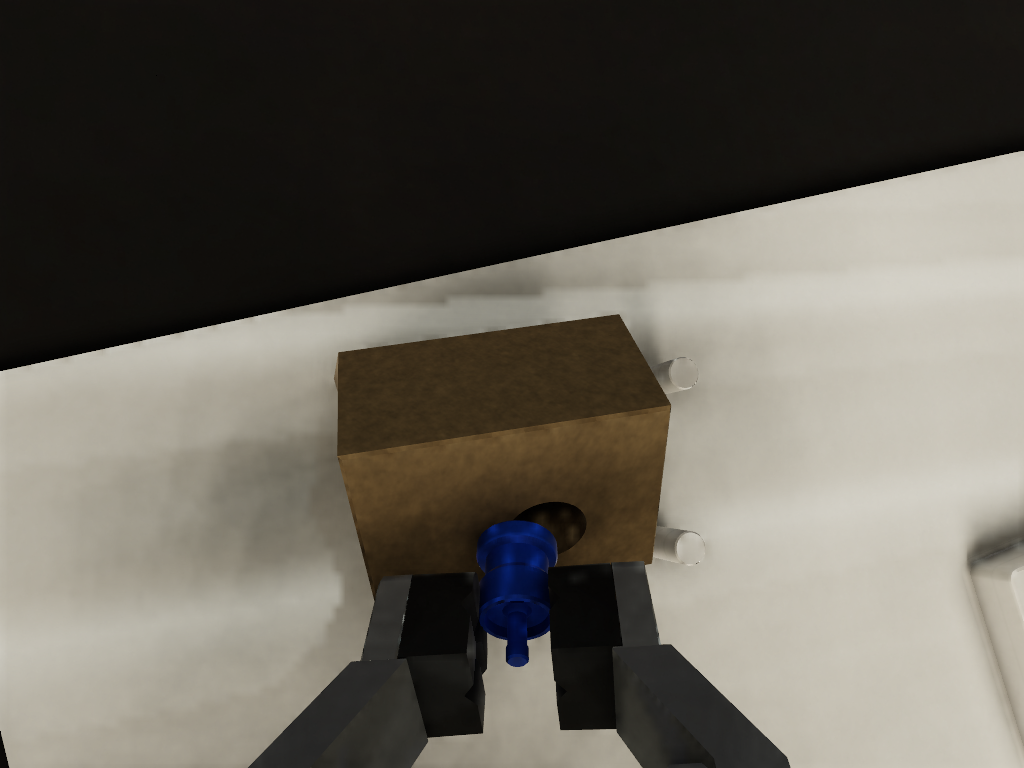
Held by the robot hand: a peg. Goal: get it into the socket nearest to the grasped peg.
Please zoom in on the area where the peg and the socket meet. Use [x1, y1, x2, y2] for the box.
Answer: [370, 440, 640, 710]
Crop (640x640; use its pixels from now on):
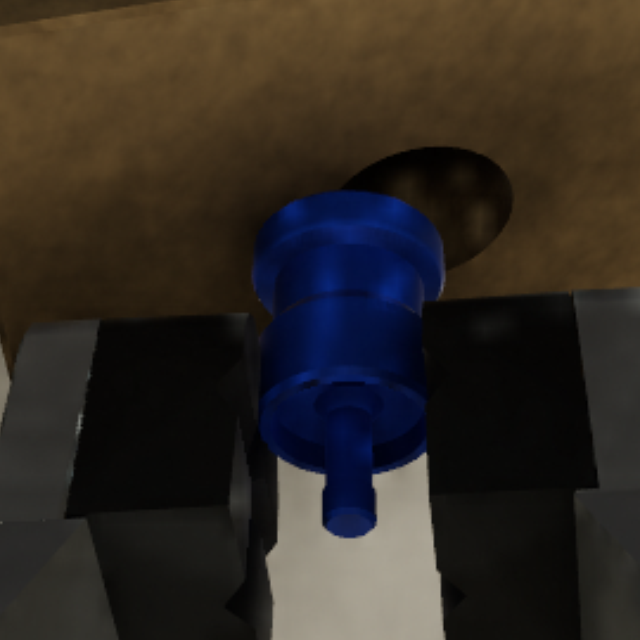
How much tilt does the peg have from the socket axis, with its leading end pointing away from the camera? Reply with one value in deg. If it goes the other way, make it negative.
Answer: -0.1
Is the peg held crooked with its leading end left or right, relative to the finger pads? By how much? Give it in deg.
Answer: Right, 0.1 degrees
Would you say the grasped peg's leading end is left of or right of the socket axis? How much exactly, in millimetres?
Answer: Left, 6 mm
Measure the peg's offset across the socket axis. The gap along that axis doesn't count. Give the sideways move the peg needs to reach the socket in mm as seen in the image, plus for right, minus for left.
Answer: +6 mm
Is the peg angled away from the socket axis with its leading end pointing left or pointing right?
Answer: Right
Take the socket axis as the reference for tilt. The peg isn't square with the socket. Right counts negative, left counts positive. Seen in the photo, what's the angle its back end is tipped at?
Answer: 10.9°
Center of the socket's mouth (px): (418, 215)
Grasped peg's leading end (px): (348, 247)
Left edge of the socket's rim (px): (324, 241)
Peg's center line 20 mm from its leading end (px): (349, 502)
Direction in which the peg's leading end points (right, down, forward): [0.00, -0.63, 0.77]
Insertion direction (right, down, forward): [-0.18, -0.59, 0.78]
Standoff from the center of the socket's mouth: 2 mm
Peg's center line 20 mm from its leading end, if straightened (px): (407, 490)
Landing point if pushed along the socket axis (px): (344, 230)
